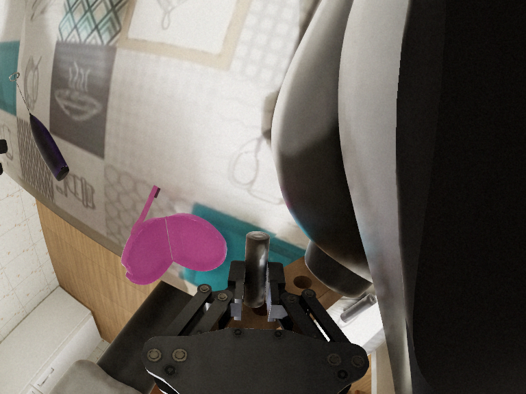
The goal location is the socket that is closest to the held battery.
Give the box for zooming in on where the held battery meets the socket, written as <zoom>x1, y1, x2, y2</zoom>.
<zoom>200, 230, 320, 350</zoom>
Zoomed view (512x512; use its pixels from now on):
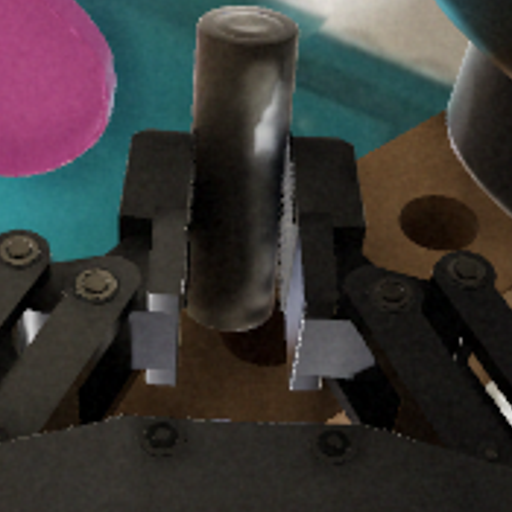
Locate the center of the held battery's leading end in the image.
[227, 311]
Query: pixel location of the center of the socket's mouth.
[266, 330]
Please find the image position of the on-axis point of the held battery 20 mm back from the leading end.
[235, 202]
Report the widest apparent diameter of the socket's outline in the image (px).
93 px
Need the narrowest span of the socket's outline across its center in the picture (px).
68 px
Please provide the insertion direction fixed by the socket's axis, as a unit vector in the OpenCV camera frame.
[-0.06, 0.90, 0.43]
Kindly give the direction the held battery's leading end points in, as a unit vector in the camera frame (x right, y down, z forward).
[-0.07, 0.97, 0.24]
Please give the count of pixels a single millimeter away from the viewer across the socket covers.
4.8
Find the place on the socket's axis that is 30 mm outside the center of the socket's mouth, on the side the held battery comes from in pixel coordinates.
[278, 194]
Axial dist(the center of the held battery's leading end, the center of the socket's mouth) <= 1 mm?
No
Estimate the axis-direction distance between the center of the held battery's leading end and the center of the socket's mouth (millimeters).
7 mm
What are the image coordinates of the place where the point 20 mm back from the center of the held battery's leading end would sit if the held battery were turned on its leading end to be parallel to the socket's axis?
[232, 219]
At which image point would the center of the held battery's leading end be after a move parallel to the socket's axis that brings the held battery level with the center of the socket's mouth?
[226, 338]
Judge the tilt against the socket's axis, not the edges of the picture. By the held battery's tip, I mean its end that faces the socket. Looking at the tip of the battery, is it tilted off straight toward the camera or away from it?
Toward
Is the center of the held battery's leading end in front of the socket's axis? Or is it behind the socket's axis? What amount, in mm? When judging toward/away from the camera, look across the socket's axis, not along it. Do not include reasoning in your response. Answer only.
In front, 2 mm
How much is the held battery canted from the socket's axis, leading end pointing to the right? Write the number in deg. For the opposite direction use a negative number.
-1
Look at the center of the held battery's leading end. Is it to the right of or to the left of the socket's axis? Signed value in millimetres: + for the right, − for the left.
-6
